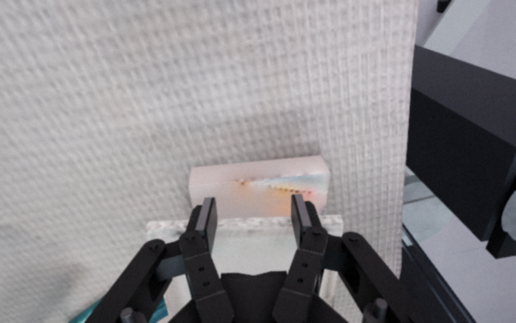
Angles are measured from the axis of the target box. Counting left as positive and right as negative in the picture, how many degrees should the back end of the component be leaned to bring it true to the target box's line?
-5°
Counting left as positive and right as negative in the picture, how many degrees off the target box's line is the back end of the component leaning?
5°
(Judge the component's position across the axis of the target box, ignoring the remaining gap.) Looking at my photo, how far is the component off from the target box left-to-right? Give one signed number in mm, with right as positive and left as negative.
-16.1 mm
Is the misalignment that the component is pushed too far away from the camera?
Yes
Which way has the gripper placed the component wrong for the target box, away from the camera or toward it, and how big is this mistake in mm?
Away from the camera, 3.4 mm.
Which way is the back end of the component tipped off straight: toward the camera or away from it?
The back end is tipped toward the camera.
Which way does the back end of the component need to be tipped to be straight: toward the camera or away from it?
The back end needs to be tipped away from the camera.
